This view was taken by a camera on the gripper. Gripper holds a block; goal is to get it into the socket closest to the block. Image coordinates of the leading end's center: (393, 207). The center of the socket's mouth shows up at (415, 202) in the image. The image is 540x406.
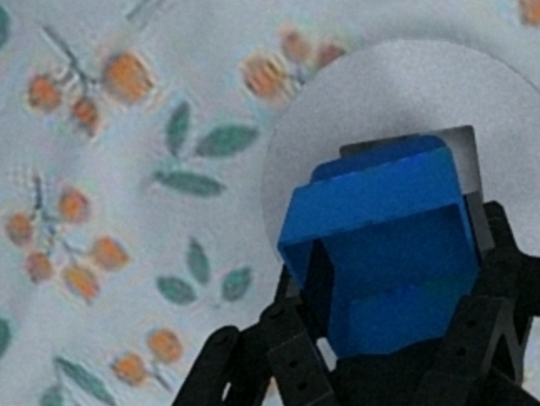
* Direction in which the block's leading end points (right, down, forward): [-0.02, -0.53, 0.85]
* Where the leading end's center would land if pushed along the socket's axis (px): (396, 201)

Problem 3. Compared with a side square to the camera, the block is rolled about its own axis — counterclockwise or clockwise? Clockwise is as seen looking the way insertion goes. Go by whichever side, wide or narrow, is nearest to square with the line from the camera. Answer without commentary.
Counterclockwise

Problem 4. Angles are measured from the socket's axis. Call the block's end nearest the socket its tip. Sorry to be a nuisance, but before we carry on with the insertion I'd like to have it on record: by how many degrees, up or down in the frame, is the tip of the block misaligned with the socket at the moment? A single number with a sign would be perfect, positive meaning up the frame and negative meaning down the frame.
+22°

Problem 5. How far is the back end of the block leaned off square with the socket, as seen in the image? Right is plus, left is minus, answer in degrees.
6°

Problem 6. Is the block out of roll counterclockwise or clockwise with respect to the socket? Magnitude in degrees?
6° counterclockwise
